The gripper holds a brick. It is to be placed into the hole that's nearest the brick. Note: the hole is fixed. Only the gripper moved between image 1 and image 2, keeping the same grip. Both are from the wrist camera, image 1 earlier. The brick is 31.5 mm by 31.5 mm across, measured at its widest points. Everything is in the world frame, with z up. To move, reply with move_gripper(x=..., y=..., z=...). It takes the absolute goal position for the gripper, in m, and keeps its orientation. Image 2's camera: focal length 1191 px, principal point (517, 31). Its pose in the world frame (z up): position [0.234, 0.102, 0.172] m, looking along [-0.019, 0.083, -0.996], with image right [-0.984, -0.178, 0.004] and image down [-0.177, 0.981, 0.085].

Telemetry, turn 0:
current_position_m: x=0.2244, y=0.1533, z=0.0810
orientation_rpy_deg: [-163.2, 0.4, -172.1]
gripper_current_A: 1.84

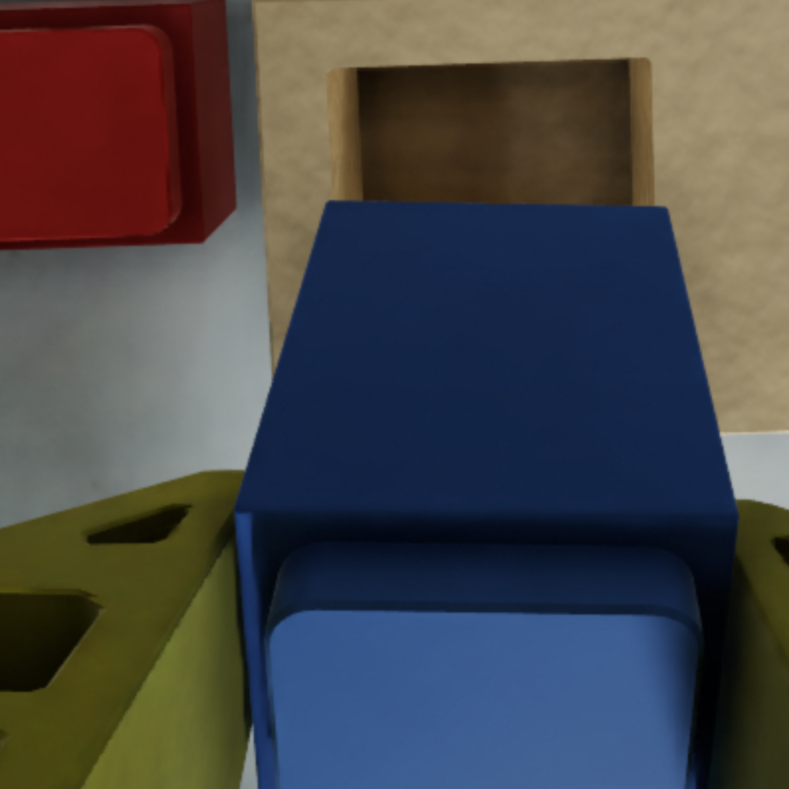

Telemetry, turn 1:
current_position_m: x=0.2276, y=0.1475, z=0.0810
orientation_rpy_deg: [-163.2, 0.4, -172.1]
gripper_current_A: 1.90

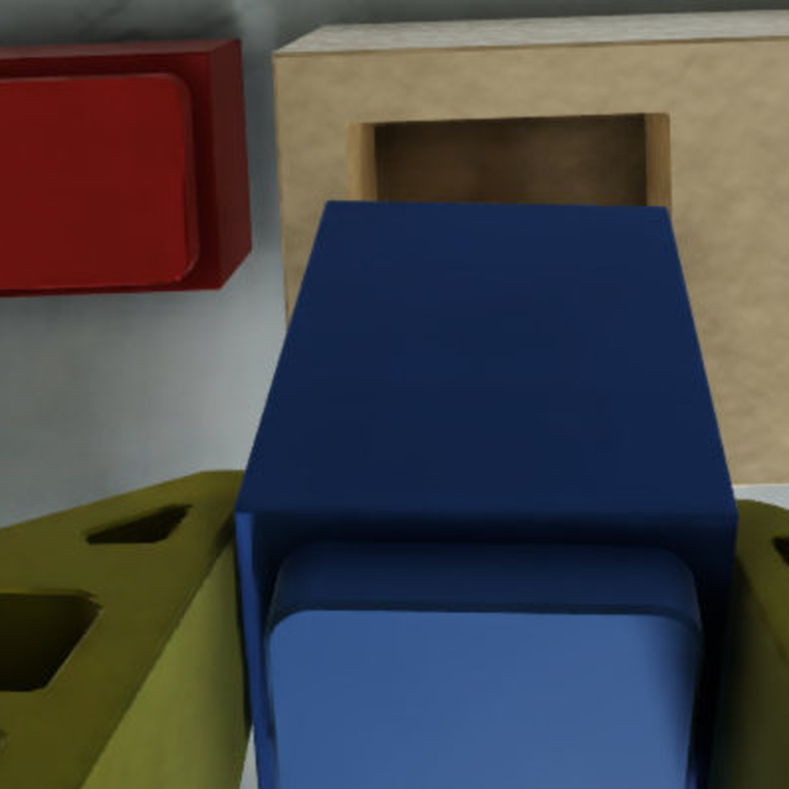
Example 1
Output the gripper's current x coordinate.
0.2276 m
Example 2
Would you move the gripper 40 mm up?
move_gripper(x=0.2276, y=0.1475, z=0.1210)
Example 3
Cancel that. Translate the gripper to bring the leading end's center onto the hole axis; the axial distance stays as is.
move_gripper(x=0.2259, y=0.1466, z=0.0810)
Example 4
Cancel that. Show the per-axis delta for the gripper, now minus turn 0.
x=0.0032, y=-0.0058, z=0.0000
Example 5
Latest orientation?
[-163.2, 0.4, -172.1]
